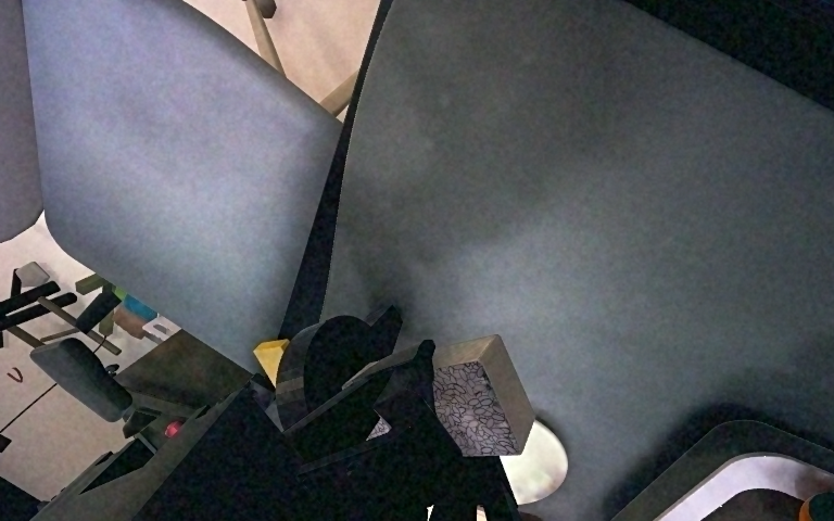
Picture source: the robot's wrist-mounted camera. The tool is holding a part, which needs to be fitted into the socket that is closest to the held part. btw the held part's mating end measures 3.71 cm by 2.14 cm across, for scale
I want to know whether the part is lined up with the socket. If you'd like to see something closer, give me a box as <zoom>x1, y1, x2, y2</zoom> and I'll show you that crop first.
<zoom>290, 190, 620, 520</zoom>
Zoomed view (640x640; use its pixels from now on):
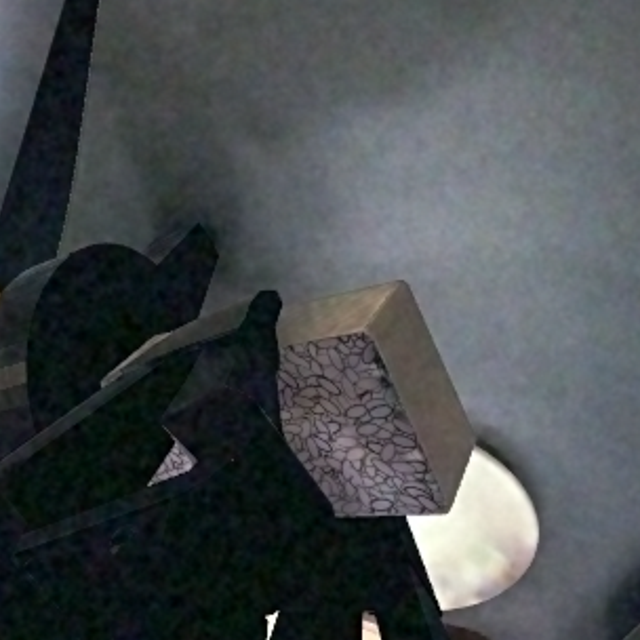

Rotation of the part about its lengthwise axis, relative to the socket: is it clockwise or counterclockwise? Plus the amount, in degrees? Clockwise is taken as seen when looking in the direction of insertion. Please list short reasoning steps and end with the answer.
Across its leading end, its midline runs from [125, 357] to [188, 491]
Matched to the socket, that would run from [115, 369] to [197, 477]
So it's rolled about 14° clockwise
Answer: clockwise, 14°

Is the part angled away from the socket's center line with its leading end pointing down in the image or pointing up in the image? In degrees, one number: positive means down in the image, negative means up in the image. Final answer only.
-3

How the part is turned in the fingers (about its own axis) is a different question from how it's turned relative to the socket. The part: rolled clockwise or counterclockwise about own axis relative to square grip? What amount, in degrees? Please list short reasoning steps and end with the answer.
Across its leading end, its midline runs from [125, 357] to [188, 491]
Square in the fingers, that would run from [114, 369] to [197, 477]
So it's rolled about 14° clockwise
Answer: clockwise, 14°

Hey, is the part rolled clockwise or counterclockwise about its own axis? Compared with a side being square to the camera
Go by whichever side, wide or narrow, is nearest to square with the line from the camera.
counterclockwise

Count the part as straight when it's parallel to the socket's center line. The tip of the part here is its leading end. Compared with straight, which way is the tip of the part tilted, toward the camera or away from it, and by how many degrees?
Away from the camera, 7°

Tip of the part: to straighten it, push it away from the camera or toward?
Toward

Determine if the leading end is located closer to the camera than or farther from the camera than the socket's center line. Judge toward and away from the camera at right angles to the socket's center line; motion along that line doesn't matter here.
closer

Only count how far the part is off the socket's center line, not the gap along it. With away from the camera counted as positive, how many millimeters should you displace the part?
4.3 mm
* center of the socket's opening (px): [133, 373]
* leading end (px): [157, 424]
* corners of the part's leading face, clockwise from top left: [96, 381], [152, 335], [211, 463], [163, 522]
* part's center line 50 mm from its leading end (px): [325, 403]
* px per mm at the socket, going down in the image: 4.0
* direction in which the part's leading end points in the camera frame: [-0.77, 0.31, 0.56]
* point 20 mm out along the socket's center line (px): [194, 358]
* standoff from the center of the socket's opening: 8.5 mm
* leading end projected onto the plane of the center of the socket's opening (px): [131, 430]
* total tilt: 8°
